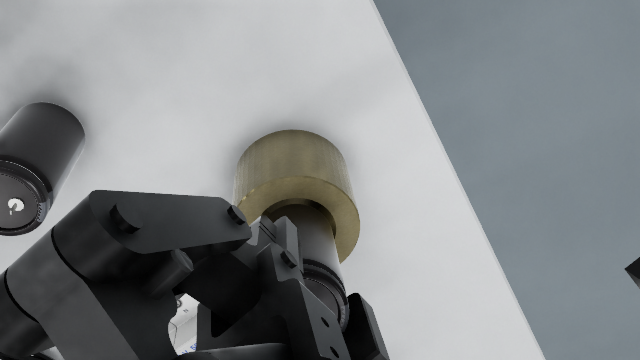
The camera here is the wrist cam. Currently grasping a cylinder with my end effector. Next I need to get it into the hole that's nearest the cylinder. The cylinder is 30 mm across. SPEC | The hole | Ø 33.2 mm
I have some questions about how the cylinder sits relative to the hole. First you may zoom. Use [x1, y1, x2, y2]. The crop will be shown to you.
[210, 170, 370, 330]
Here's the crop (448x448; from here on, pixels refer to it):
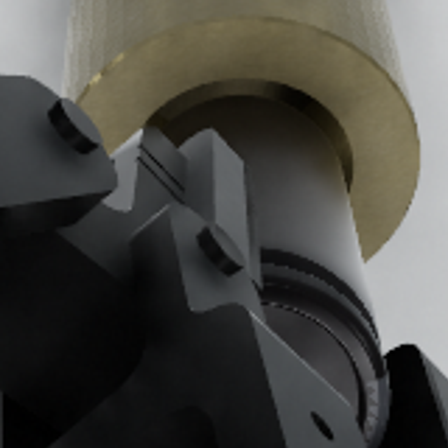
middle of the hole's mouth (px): (240, 173)
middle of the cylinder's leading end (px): (240, 190)
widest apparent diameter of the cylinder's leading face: 208 px
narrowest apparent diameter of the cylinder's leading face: 194 px
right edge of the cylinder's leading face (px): (343, 182)
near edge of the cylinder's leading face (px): (233, 91)
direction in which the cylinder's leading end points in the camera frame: [-0.06, -0.26, 0.96]
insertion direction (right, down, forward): [-0.08, -0.52, 0.85]
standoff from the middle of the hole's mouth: 4 mm
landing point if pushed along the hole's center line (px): (238, 172)
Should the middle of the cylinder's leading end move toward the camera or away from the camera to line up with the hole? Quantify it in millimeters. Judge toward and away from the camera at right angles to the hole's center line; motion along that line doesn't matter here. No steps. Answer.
0 mm
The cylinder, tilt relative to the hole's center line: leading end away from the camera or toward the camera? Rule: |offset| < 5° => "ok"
away
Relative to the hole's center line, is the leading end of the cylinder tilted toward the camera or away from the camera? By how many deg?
away, 16°
